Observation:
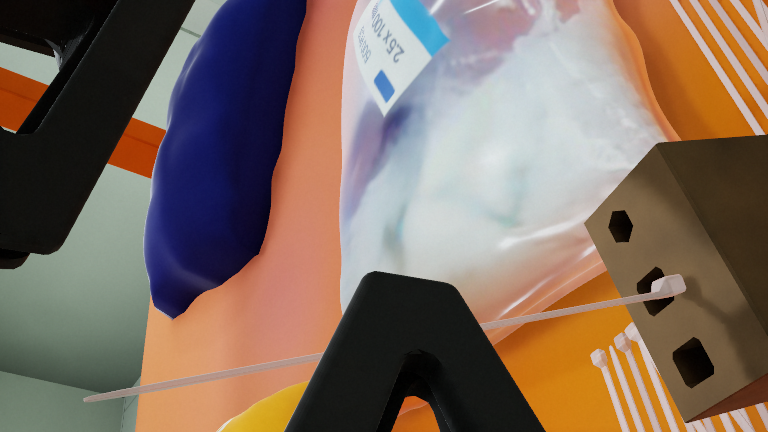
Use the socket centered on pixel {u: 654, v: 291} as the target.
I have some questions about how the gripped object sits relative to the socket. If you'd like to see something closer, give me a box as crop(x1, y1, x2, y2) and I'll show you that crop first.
crop(448, 112, 768, 432)
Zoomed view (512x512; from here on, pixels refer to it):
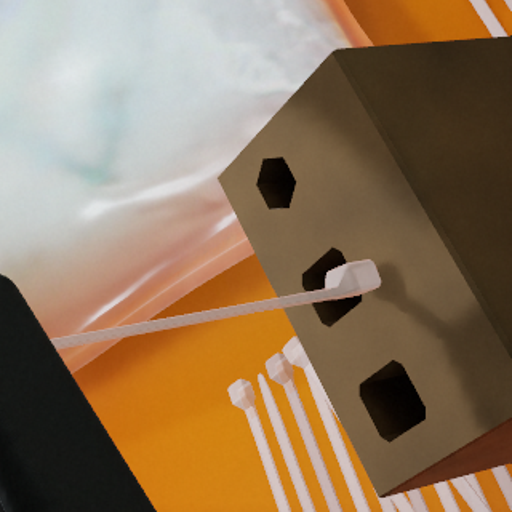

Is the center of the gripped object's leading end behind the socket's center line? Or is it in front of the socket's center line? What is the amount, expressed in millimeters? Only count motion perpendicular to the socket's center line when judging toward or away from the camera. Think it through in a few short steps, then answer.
Leading end at (368, 276), socket at (331, 287)
Gap along the axis ≈ 1.5 mm
Pushed straight in, it lands at (378, 274)
Its miss has a component of 48.6 px toward the viewer
Scale that way ≈ 6.46 px/mm
Offset = 48.6 / 6.46 = 7.5 mm
Answer: In front, 7.5 mm

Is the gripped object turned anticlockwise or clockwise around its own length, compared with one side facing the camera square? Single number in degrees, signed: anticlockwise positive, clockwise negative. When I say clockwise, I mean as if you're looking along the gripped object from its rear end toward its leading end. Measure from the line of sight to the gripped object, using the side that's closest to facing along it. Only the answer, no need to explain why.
9

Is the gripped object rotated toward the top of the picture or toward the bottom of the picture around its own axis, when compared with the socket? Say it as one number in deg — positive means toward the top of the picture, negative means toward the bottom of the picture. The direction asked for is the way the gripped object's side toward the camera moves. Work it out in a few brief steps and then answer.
Across its leading end, its midline runs from (363, 262) to (372, 290)
Matched to the socket, that would run from (361, 264) to (375, 289)
So it's rolled about 13° toward the bottom of the picture
Answer: -13
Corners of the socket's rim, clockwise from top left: (298, 277), (336, 243), (366, 297), (325, 330)
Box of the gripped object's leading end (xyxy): [350, 257, 386, 295]
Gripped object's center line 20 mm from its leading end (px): (222, 302)
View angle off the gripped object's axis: 46°
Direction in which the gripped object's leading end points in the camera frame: [0.90, -0.10, 0.43]
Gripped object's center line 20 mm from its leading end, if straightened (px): (221, 302)
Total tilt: 1°
